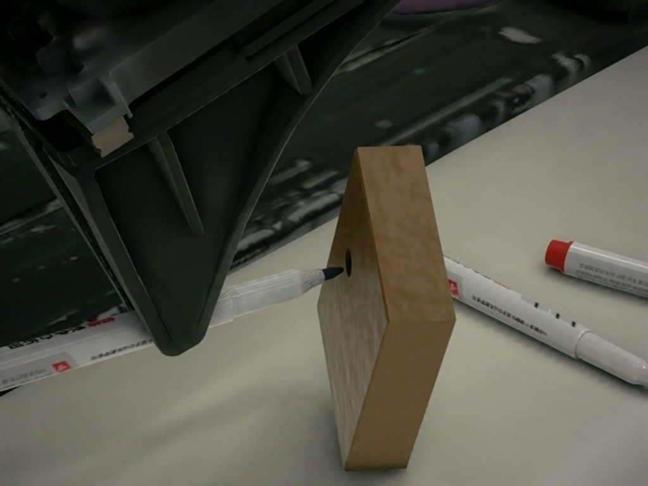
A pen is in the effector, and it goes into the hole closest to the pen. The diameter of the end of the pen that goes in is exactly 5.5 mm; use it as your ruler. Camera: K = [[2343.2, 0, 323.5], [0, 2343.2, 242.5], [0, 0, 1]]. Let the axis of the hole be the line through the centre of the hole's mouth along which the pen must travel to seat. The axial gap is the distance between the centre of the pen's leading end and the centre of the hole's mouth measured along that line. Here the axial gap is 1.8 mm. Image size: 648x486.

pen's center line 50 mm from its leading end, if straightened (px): (164, 276)
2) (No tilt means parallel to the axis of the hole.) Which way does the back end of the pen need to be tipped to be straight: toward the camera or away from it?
The back end needs to be tipped away from the camera.
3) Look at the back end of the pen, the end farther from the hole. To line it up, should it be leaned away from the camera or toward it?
Away
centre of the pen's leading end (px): (343, 269)
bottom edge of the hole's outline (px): (349, 277)
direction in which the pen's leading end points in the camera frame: [0.89, -0.26, 0.38]
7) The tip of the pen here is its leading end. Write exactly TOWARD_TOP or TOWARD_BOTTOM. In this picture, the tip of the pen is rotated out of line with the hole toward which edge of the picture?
TOWARD_TOP
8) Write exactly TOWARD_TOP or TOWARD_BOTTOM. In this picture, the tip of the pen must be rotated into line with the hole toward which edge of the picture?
TOWARD_BOTTOM
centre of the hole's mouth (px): (348, 262)
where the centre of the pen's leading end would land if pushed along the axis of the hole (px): (349, 268)
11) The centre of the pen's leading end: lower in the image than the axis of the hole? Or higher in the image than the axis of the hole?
lower
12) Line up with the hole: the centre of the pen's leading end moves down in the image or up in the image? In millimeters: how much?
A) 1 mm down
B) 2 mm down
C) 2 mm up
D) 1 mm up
C
